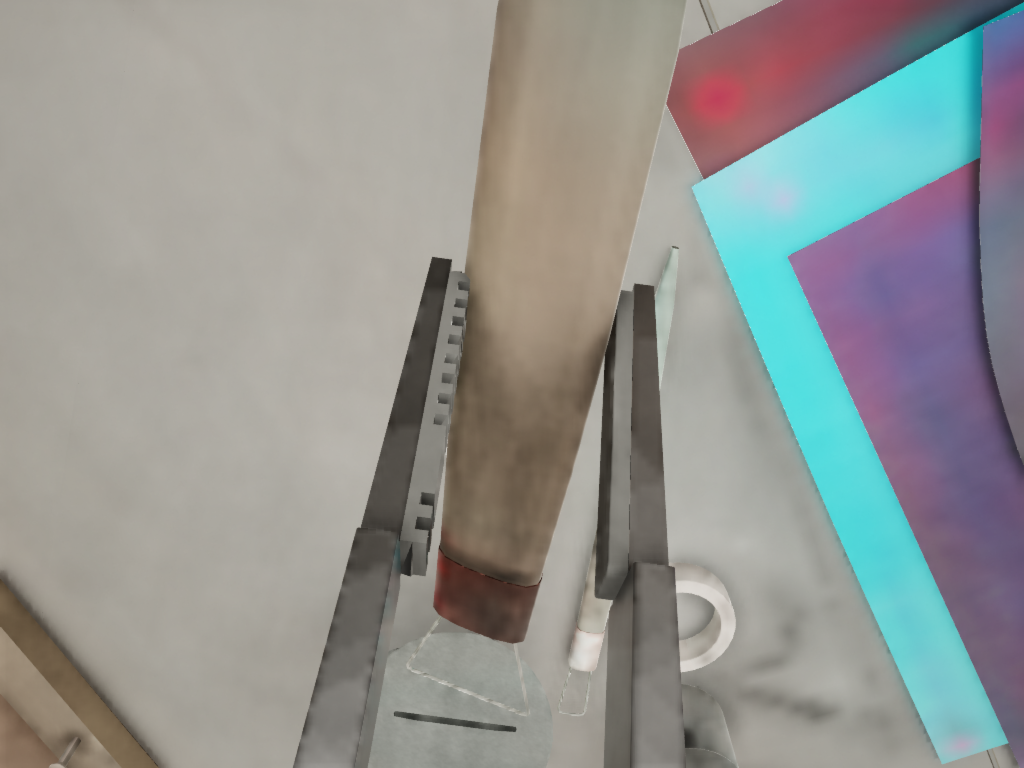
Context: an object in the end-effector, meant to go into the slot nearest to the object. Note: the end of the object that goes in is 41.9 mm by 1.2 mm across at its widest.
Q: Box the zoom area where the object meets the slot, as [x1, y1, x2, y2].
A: [260, 328, 700, 768]
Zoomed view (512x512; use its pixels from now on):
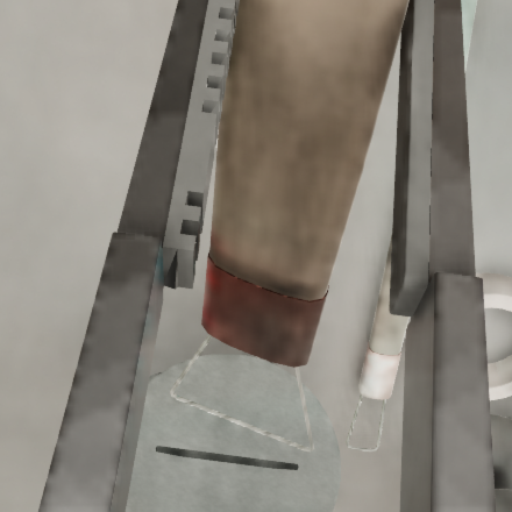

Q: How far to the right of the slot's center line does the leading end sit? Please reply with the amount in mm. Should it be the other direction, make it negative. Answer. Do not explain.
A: 2

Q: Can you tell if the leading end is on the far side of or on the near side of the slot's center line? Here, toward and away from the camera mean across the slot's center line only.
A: near side

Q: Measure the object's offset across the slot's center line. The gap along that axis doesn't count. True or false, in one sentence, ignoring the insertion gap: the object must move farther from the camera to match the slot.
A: True, it must move farther from the camera.

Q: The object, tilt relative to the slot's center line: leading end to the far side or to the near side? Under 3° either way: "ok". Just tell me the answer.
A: ok

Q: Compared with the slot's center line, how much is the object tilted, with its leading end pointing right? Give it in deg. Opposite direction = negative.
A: 0

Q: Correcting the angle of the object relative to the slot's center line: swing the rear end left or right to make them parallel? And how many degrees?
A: 0°

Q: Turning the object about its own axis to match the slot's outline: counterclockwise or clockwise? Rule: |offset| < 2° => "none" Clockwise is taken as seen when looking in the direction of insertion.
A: counterclockwise

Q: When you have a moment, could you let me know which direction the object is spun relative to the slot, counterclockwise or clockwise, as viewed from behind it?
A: Clockwise
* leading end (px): x=240, y=424
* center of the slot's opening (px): x=227, y=458
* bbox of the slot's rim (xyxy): [155, 446, 298, 469]
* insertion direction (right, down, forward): [-0.12, 0.69, 0.72]
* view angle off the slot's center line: 23°
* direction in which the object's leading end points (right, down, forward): [-0.12, 0.68, 0.72]
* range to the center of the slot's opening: 32.5 cm
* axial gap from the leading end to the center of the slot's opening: 34 mm
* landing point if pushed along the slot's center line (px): x=230, y=474
